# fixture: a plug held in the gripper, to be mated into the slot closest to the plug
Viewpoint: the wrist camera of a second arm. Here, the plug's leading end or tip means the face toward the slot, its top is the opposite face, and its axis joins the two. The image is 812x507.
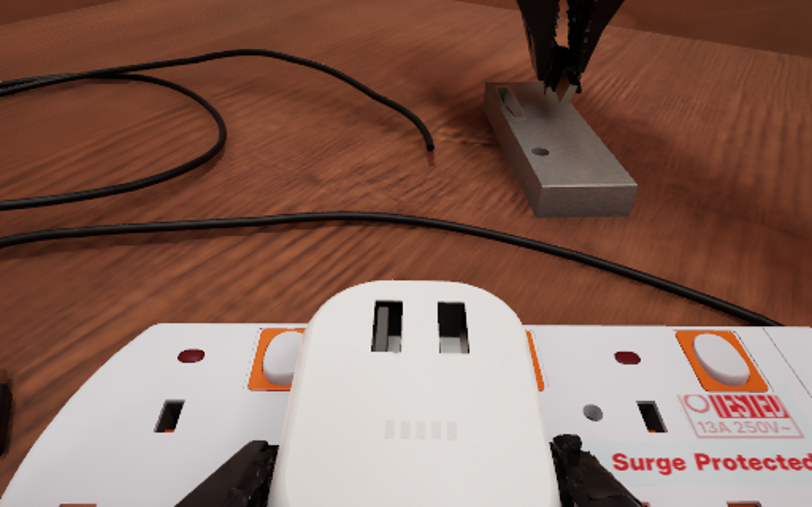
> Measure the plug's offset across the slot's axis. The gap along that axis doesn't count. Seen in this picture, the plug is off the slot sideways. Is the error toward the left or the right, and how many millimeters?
Toward the right, 21 mm
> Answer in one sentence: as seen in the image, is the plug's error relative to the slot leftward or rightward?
Its error is rightward.
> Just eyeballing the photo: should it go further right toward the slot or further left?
It should go further left.
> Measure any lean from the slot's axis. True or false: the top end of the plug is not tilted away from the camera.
True
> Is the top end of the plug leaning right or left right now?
Right
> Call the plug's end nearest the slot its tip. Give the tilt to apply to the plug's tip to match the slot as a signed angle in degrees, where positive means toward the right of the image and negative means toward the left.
+14°
